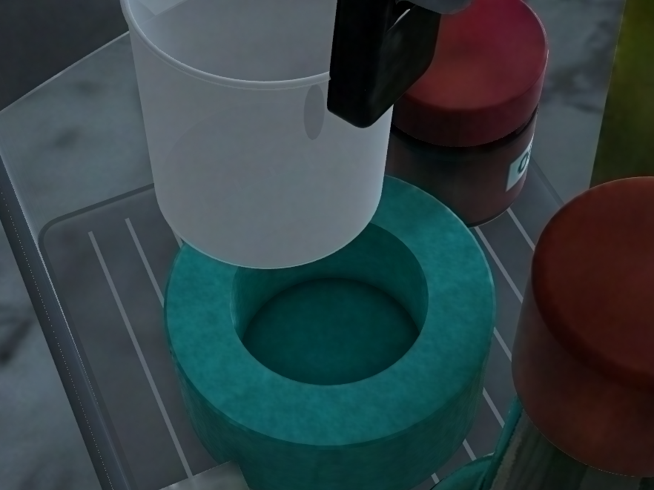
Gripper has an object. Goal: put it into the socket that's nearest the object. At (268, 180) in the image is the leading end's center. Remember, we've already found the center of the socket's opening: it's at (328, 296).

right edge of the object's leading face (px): (382, 176)
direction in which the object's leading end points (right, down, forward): [-0.01, 0.59, 0.81]
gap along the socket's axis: 57.6 mm
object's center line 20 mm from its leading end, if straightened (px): (261, 113)
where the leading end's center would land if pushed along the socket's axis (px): (284, 331)
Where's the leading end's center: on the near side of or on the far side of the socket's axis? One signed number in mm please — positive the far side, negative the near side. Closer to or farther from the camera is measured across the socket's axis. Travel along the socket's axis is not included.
-8.6
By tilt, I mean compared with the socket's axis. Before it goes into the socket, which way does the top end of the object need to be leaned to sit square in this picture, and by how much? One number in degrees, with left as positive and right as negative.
3°
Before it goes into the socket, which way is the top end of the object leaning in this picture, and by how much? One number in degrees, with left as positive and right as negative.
-3°
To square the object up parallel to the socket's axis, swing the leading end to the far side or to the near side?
far side
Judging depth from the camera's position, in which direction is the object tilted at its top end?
Away from the camera's position
